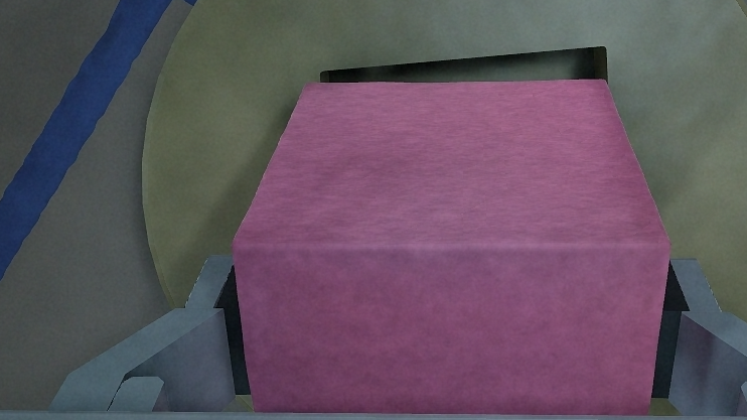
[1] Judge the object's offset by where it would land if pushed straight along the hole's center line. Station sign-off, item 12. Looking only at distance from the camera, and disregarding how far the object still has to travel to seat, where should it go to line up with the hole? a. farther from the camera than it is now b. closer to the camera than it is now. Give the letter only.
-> a
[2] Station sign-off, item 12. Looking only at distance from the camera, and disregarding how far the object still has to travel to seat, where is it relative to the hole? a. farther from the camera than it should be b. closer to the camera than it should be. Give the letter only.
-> b
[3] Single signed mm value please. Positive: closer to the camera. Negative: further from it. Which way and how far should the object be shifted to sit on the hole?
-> -0.8
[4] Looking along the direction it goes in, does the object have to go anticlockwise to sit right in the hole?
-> Yes
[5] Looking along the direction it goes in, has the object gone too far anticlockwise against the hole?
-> No
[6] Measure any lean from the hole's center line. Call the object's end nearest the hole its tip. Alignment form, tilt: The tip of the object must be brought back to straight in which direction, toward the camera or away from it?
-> The tip must be brought back 14° away from the camera.
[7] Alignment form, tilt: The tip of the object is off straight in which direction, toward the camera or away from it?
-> The tip is off straight by 14° toward the camera.
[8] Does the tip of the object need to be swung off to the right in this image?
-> No.
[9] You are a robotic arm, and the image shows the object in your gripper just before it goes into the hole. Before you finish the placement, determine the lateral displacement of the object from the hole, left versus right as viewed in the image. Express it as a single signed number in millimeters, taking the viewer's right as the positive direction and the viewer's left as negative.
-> -4.2 mm
